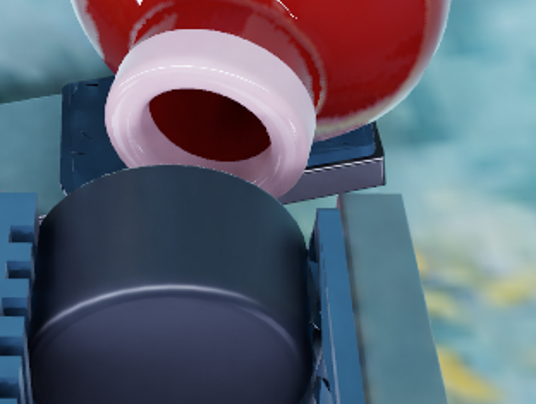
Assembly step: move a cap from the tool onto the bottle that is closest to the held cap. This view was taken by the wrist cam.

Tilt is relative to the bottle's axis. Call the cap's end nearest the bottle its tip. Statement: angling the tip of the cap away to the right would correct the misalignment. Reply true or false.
true
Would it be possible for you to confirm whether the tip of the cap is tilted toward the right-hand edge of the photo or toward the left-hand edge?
It is tilted toward the left-hand edge.
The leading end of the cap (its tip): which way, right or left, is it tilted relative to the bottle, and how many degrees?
Left, 13°
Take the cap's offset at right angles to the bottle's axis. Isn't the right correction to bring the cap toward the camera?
No
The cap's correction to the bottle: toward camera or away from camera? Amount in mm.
Away from camera, 1.9 mm.
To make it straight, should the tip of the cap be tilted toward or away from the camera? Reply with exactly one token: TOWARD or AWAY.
TOWARD
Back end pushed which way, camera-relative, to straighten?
Away from the camera.
